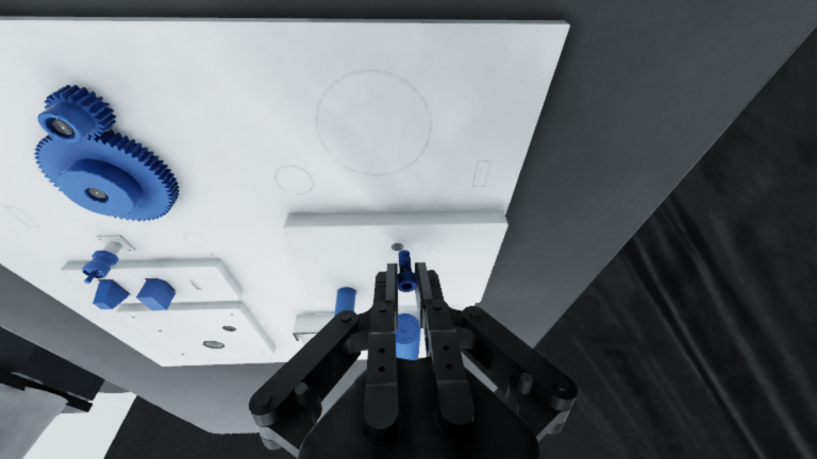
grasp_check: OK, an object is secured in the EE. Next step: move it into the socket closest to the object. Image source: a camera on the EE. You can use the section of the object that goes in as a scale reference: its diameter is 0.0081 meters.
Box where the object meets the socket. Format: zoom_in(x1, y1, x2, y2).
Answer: zoom_in(320, 210, 430, 320)
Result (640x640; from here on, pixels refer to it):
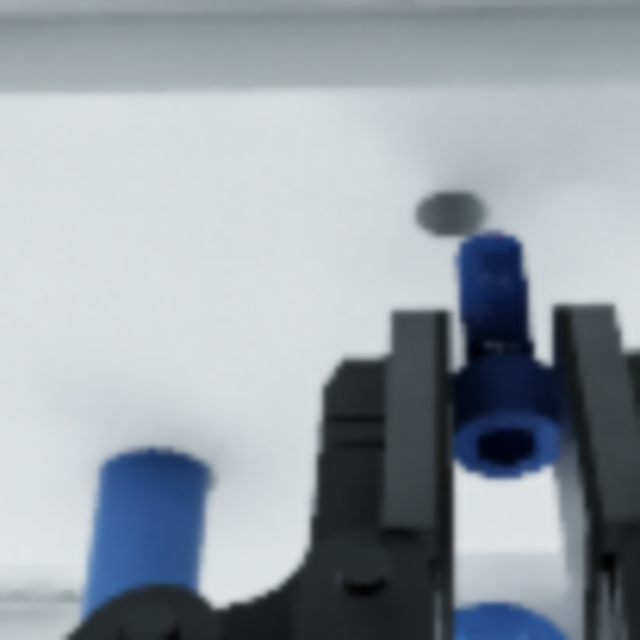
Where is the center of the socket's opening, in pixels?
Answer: [451, 215]
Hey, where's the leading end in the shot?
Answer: [489, 251]
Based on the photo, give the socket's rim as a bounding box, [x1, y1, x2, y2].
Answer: [415, 191, 487, 238]
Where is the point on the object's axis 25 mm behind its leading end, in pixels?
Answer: [505, 423]
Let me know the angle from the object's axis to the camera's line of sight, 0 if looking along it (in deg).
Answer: 49°
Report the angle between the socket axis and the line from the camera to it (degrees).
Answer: 51°
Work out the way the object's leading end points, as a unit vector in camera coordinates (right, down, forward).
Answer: [-0.08, -0.69, 0.72]
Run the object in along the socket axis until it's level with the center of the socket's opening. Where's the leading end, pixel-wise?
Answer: [487, 202]
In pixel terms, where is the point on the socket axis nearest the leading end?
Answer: [452, 264]
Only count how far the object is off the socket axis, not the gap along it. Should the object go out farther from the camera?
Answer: Yes
